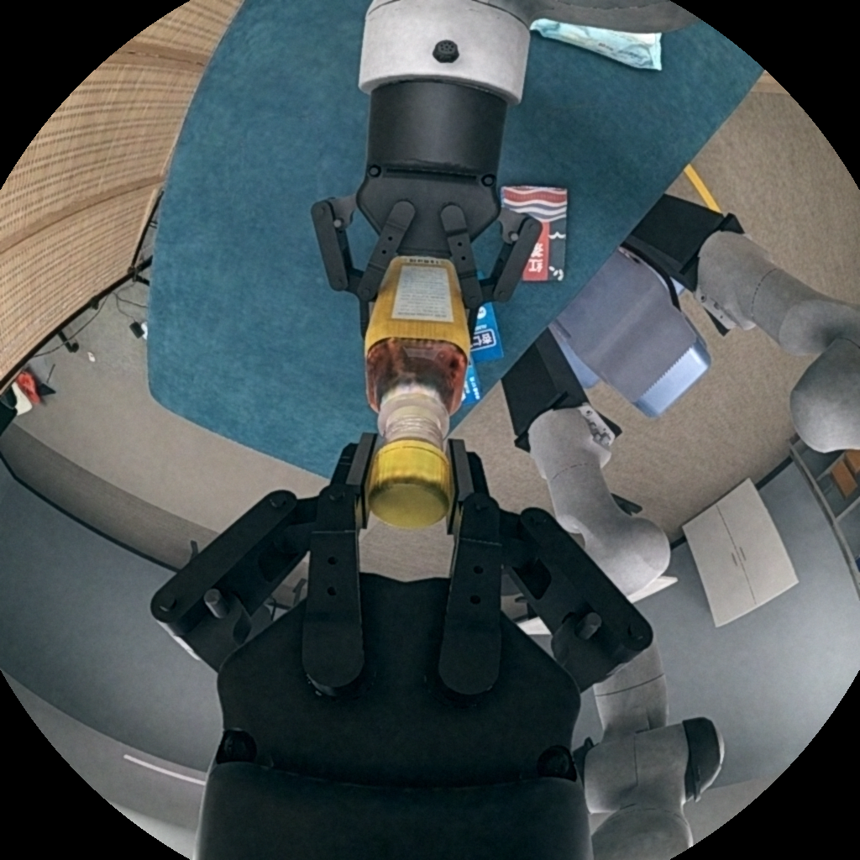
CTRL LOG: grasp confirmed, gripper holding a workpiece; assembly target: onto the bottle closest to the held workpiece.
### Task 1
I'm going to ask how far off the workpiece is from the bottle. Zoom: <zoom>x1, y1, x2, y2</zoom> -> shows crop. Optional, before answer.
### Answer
<zoom>340, 380, 480, 520</zoom>
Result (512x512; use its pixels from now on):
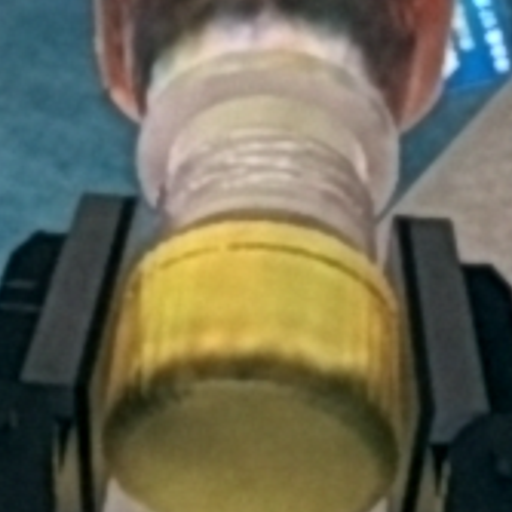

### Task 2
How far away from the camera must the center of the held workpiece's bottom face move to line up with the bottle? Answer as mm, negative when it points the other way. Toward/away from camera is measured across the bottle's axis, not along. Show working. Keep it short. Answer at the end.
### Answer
Leading end at (259, 315), bottle at (262, 281)
Gap along the axis ≈ 6.8 mm
Pushed straight on, it lands at (261, 270)
Its miss has a component of 11.2 px towards the camera
Scale that way ≈ 5.64 px/mm
Offset = 11.2 / 5.64 = 2.0 mm
Answer: 2.0
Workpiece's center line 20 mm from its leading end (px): (250, 462)
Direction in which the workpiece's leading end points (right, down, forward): [0.01, -0.67, 0.74]
